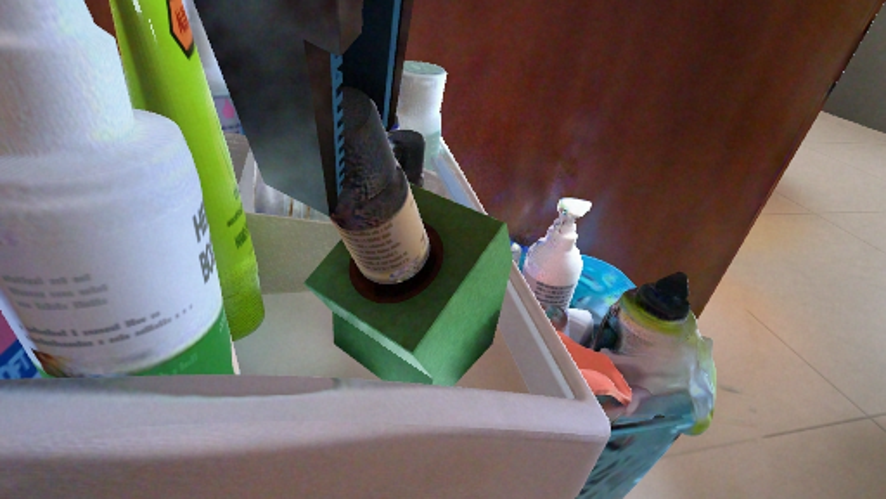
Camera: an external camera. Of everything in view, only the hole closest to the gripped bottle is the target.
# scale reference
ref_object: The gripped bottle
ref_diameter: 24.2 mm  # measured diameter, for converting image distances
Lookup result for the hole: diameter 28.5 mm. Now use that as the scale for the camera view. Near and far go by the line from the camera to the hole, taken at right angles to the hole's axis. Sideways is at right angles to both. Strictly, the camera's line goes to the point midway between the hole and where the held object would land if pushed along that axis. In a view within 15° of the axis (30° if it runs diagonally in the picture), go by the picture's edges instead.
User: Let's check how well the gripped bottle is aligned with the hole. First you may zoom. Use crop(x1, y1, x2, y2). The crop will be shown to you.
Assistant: crop(270, 110, 490, 330)
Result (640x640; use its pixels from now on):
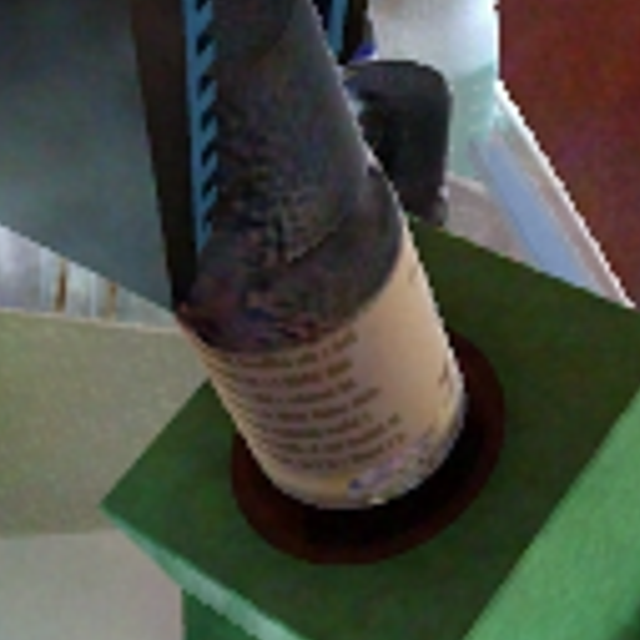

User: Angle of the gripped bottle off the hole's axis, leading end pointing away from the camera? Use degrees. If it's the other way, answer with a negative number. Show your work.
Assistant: Leading end at [360, 419]
30 mm back along its center line: [283, 251]
If it were straight, that would be at [258, 251]
The difference has a component of 12.1 px towards the camera
At about 7.61 px/mm, that's 12.1 / 7.61 = 1.6 mm
Its tail end leans asin(1.6 / 30) = 3° that way, so its leading end points away from the camera
Answer: 3

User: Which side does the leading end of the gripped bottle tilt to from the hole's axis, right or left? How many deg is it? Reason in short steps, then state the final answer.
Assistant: Leading end at [360, 419]
30 mm back along its center line: [283, 251]
If it were straight, that would be at [258, 251]
The difference has a component of 21.0 px right
At about 10.79 px/mm, that's 21.0 / 10.79 = 1.9 mm
Its tail end leans asin(1.9 / 30) = 4° that way, so its leading end points left
Answer: 4° left

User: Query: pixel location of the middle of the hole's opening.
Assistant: [365, 434]

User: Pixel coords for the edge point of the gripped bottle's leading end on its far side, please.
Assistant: [316, 346]

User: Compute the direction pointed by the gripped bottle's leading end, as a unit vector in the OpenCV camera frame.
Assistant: [0.15, 0.53, 0.84]

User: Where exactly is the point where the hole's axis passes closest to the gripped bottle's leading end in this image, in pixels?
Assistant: [356, 420]

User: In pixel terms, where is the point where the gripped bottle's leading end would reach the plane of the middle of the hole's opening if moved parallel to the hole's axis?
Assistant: [369, 433]
